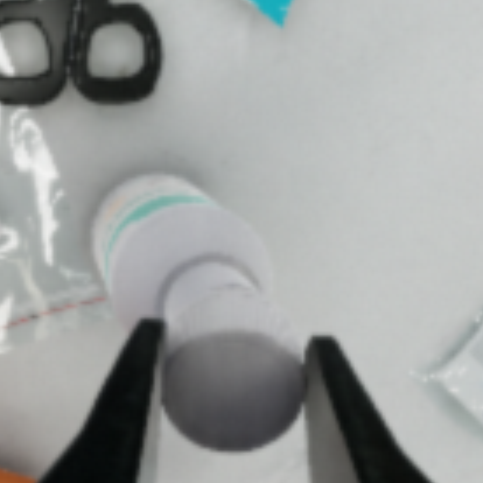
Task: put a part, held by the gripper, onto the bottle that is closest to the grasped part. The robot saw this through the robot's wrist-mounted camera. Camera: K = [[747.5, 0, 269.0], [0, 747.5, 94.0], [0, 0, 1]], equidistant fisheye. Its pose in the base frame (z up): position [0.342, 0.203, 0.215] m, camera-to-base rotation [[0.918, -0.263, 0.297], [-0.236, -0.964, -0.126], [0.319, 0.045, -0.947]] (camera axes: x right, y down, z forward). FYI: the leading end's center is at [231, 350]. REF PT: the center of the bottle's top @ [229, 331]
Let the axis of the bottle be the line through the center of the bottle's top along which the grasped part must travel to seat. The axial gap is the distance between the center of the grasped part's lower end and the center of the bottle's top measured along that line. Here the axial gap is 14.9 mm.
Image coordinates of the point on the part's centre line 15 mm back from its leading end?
[232, 381]

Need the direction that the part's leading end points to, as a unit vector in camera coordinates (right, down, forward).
[-0.07, -0.07, 1.00]

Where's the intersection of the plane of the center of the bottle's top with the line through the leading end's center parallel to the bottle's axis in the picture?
[213, 327]

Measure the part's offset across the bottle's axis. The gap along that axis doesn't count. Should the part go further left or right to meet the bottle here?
right

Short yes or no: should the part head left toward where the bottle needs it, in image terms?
No

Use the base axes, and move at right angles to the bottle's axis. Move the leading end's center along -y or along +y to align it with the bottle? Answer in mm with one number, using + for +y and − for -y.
-2.5

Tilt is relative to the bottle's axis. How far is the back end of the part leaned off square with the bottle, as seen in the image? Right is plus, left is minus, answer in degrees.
-15°

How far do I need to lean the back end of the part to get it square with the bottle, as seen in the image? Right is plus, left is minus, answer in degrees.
15°

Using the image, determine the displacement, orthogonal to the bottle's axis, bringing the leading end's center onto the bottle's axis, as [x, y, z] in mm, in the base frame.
[3.3, -2.5, 0.0]

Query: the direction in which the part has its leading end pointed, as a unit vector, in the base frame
[0.25, -0.04, -0.97]

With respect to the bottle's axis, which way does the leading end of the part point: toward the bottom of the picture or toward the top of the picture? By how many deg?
1 deg up
